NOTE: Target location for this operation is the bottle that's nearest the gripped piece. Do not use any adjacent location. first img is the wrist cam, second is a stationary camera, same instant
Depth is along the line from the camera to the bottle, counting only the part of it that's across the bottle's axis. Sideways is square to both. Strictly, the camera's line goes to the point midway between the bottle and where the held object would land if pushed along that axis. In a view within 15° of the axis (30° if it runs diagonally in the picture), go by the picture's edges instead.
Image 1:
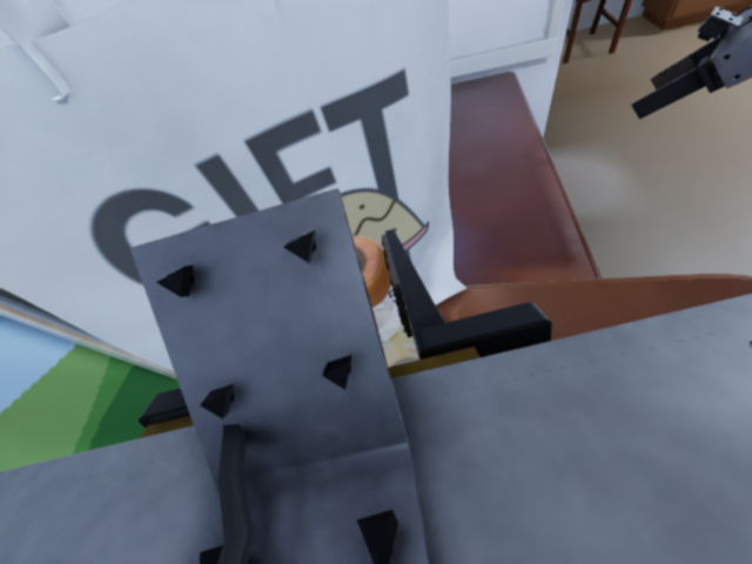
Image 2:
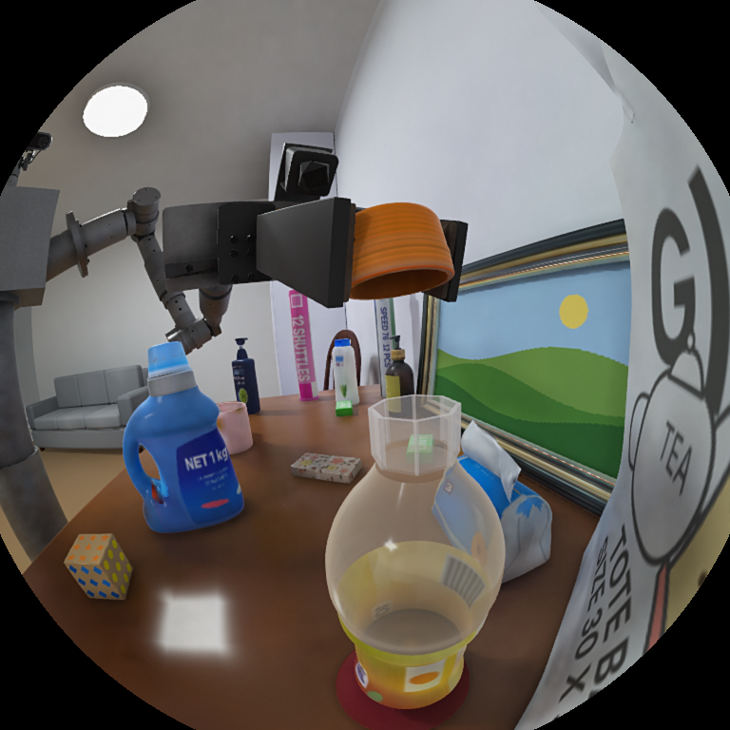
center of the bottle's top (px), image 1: (374, 311)
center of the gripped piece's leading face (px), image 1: (360, 282)
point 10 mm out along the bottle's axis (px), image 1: (370, 303)
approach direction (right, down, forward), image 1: [0.24, 0.58, 0.78]
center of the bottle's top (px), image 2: (414, 405)
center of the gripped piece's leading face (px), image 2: (399, 285)
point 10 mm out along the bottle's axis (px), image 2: (413, 371)
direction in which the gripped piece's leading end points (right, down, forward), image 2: [0.17, 0.99, 0.03]
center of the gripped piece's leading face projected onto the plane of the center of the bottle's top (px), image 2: (406, 404)
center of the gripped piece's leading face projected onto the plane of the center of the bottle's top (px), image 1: (376, 315)
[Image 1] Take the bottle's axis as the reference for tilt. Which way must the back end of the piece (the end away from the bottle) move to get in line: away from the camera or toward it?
Away from the camera
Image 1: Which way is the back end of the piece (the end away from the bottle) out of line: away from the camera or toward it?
Toward it
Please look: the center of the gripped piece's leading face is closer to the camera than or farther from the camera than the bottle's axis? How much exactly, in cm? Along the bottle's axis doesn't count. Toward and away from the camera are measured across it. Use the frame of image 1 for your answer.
0.29 cm closer
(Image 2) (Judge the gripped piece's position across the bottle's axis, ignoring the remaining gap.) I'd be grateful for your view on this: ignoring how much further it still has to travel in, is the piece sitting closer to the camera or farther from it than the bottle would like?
farther
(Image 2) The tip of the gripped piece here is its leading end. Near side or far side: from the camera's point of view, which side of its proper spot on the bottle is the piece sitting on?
Far side
